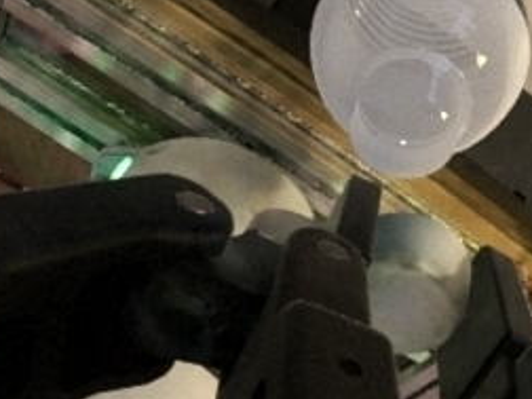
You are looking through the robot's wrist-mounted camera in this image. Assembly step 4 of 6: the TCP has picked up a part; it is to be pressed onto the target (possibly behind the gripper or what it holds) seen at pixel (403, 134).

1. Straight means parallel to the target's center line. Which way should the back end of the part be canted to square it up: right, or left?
It should be canted right.
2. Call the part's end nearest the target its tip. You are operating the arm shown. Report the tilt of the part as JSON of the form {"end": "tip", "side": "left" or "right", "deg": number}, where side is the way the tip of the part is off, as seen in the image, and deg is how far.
{"end": "tip", "side": "right", "deg": 4}
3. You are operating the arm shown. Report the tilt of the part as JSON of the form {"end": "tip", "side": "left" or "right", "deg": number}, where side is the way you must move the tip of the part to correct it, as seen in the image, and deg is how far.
{"end": "tip", "side": "left", "deg": 4}
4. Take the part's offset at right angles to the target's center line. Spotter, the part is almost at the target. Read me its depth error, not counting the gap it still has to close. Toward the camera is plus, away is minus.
-17.1 mm
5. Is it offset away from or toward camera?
Away
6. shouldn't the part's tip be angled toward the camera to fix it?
yes
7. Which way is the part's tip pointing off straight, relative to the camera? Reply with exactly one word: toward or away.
away
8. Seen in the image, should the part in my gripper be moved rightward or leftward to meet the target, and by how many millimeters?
Leftward, 5.1 mm
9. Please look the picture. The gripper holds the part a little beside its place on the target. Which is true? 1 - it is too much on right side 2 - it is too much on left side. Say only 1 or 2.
1
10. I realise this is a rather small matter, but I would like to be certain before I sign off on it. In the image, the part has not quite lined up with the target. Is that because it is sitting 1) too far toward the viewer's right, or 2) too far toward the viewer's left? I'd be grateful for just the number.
1
